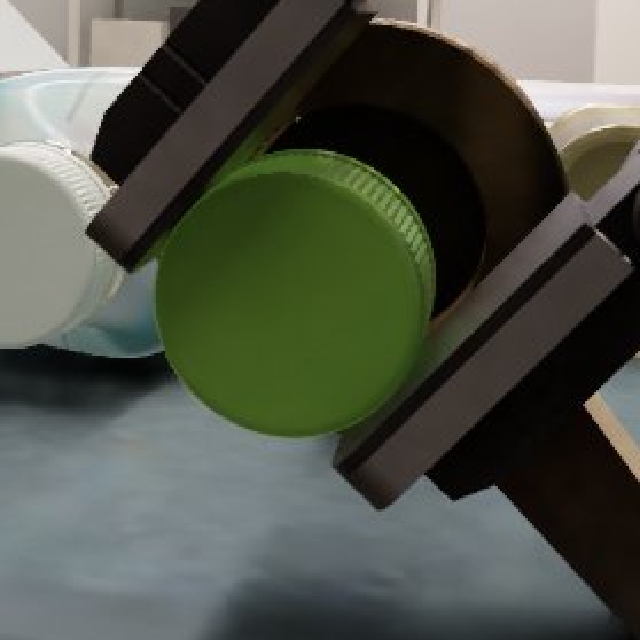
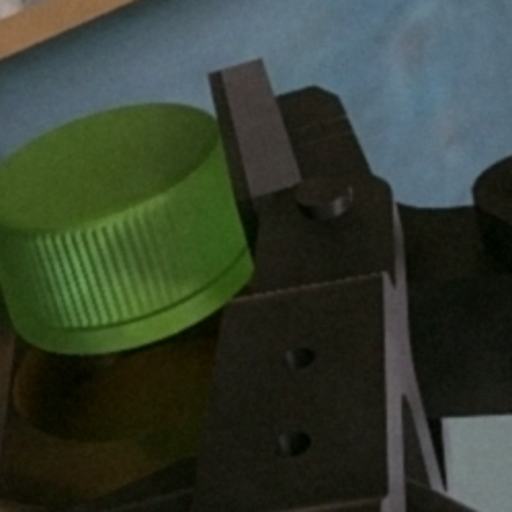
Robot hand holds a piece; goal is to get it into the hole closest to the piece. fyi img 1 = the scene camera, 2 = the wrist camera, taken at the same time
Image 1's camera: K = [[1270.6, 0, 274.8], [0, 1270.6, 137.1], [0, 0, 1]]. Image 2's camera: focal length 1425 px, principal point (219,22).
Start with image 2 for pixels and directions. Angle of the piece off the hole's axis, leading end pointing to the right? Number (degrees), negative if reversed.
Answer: +1
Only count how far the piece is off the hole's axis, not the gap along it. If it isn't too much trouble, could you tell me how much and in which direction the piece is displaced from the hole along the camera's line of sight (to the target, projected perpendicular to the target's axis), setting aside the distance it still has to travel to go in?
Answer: 7 mm away from the camera
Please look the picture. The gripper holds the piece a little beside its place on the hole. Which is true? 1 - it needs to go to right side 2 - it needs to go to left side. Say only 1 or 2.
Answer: 2
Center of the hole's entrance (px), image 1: (356,231)
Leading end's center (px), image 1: (307,275)
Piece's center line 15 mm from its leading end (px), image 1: (286,305)
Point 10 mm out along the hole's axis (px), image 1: (347,245)
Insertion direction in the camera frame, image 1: [0.17, -0.09, 0.98]
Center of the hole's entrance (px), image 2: (144,351)
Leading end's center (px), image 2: (136,276)
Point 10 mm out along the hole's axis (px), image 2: (120,277)
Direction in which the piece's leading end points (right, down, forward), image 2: [0.26, 0.90, 0.34]
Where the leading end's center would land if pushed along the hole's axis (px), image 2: (149,317)
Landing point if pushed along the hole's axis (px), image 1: (314,267)
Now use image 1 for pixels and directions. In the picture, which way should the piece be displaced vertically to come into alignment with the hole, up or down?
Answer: Up
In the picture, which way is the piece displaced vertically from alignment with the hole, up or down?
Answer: Down
